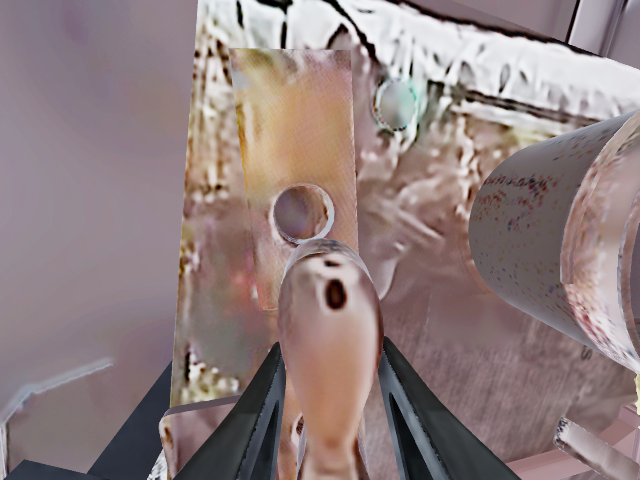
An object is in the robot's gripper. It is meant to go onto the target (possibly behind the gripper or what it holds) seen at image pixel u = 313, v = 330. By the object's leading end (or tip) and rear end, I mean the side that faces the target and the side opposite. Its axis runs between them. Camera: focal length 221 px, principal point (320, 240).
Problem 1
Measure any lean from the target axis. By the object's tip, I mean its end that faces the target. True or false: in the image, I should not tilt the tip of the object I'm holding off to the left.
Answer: False

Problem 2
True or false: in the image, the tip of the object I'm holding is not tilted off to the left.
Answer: True

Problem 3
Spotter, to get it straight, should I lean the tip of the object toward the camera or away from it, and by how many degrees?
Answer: Toward the camera, 2°

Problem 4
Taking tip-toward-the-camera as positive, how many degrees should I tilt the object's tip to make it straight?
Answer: 2 degrees

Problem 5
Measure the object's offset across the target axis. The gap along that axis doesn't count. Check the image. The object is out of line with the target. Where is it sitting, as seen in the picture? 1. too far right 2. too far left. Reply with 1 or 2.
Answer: 1

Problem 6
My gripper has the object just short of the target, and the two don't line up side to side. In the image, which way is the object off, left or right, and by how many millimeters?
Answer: Right, 3.0 mm

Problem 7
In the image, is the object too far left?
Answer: No
